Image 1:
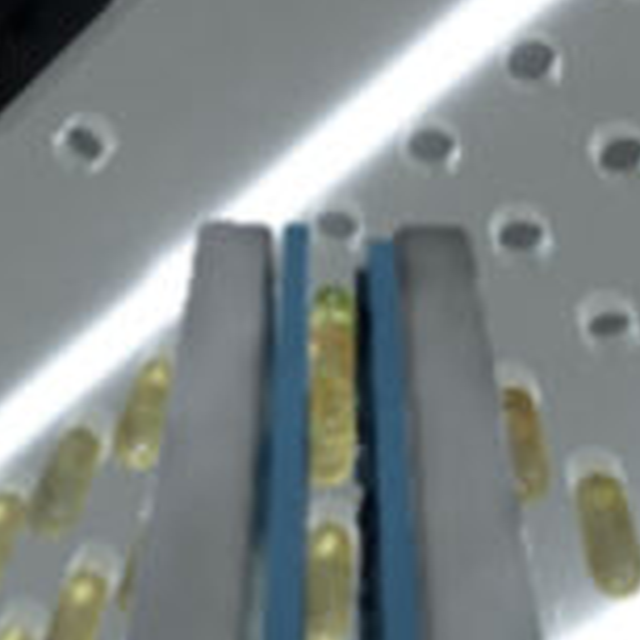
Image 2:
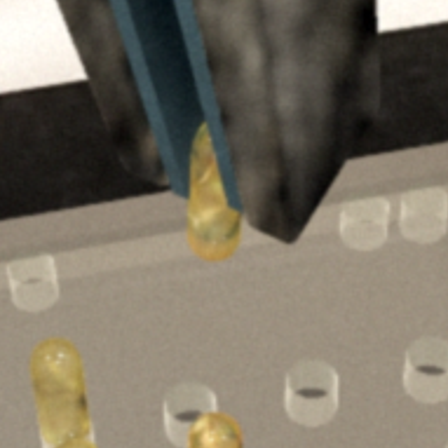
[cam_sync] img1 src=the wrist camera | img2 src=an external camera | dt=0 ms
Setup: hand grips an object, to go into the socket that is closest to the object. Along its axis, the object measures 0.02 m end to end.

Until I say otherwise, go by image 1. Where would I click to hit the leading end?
[332, 300]
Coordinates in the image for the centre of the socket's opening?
[334, 235]
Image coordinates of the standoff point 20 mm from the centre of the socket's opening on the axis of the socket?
[319, 325]
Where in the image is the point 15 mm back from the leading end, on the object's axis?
[332, 394]
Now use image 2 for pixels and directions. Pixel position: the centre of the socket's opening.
[189, 401]
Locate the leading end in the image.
[213, 253]
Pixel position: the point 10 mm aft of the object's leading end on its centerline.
[216, 189]
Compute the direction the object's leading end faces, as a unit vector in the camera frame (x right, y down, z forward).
[-0.01, 0.64, 0.77]
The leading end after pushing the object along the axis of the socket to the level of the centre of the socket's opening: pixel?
[218, 383]
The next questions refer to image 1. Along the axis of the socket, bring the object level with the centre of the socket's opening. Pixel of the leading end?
[347, 202]
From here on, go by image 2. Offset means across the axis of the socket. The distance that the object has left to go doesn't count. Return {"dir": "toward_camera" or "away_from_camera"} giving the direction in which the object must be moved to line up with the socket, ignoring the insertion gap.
{"dir": "toward_camera"}
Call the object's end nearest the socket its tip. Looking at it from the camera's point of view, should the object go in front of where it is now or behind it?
front
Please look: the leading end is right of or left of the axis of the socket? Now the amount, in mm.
right, 3.6 mm
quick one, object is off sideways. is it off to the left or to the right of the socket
to the right
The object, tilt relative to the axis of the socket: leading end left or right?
left
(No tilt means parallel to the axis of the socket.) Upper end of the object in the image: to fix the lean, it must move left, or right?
left
